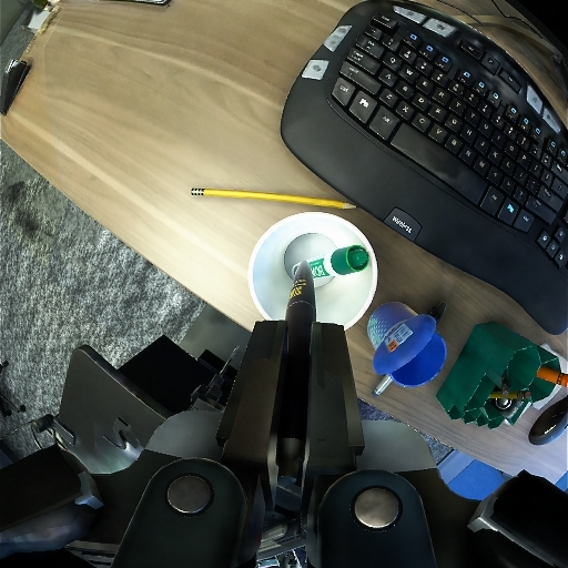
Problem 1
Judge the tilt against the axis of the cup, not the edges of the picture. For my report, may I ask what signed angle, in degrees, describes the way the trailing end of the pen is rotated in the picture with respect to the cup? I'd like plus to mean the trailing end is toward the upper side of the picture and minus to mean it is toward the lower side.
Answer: -7.6°
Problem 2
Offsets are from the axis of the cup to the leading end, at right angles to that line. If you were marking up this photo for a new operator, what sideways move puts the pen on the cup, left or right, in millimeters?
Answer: Right, 5.6 mm
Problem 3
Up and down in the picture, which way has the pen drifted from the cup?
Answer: Up
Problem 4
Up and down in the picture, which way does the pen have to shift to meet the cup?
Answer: Down
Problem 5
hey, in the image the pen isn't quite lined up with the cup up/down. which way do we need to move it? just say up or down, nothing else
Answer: down
